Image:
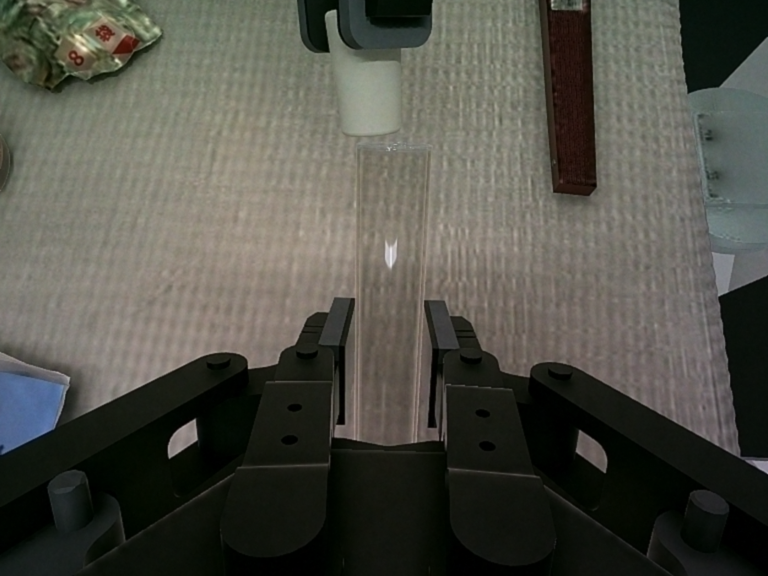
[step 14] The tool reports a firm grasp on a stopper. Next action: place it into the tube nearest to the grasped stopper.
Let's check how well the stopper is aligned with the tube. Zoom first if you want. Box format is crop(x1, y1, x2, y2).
crop(260, 0, 470, 210)
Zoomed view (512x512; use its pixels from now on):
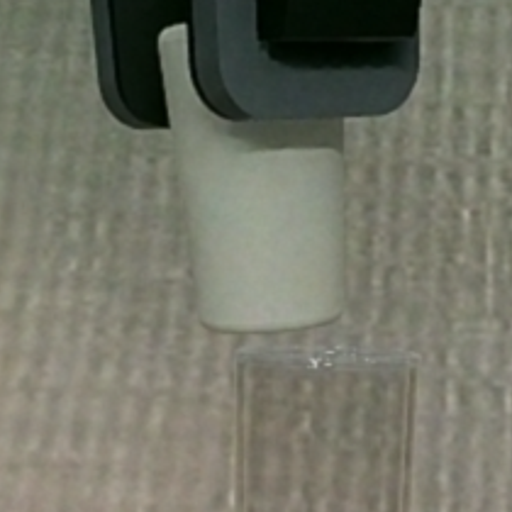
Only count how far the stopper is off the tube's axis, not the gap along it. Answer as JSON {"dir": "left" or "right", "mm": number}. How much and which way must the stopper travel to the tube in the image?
{"dir": "right", "mm": 6}
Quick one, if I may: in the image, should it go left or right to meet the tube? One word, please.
right
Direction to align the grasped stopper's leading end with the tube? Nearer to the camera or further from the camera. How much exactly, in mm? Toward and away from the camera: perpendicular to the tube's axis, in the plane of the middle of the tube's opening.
Can't tell exactly from this view: somewhere between 18 mm nearer and 2 mm nearer. I'd look again from closer, or from another side.
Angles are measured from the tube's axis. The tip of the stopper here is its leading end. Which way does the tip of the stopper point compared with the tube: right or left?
Right
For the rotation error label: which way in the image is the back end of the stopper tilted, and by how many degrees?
Left, 5°
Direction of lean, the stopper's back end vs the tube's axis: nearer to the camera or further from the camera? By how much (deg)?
Nearer, 5°
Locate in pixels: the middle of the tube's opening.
(327, 351)
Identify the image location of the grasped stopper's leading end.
(271, 324)
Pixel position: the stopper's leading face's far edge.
(273, 314)
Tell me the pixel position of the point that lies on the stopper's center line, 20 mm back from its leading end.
(257, 129)
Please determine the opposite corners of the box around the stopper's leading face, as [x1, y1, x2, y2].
[199, 313, 344, 335]
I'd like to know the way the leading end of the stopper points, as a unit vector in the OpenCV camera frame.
[0.06, 0.91, 0.41]
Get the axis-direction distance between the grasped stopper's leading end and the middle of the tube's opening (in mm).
2 mm
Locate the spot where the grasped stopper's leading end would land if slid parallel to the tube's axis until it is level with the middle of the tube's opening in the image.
(271, 345)
